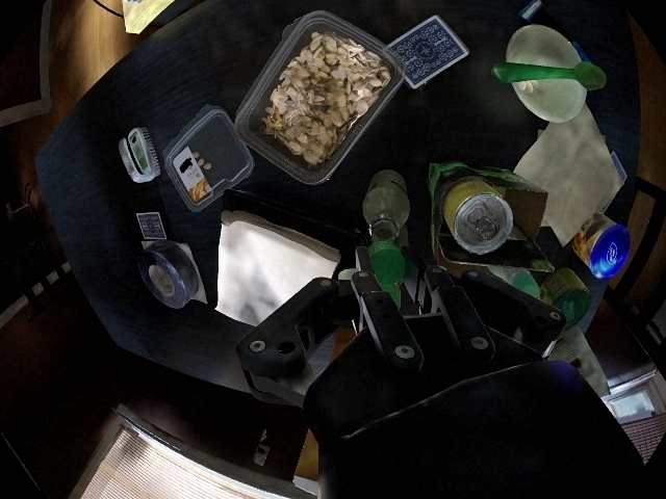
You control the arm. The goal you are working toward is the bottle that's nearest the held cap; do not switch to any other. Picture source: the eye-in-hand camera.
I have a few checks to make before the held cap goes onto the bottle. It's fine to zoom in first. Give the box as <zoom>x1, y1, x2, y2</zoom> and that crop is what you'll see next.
<zoom>340, 190, 450, 300</zoom>
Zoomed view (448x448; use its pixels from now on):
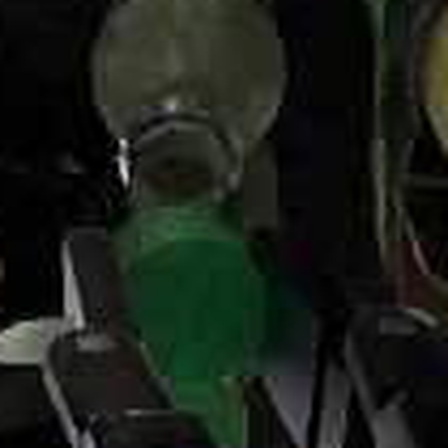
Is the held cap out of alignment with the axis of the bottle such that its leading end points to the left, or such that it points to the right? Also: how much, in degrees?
left, 13°
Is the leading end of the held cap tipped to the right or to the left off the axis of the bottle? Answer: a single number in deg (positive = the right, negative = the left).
-13
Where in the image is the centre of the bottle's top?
x=176, y=195
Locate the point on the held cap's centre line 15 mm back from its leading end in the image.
x=187, y=311
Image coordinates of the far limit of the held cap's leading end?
x=164, y=347
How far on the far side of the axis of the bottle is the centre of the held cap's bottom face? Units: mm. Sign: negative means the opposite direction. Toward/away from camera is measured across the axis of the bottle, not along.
+0.4
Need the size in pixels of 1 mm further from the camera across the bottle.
4.7
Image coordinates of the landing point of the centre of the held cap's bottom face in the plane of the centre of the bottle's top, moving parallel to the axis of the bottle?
x=177, y=197
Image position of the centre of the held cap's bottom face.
x=169, y=278
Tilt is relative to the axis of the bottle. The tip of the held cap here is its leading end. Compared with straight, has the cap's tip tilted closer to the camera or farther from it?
Farther from the camera.
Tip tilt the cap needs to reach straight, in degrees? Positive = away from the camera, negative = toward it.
-11°
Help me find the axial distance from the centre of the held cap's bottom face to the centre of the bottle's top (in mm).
30.9 mm
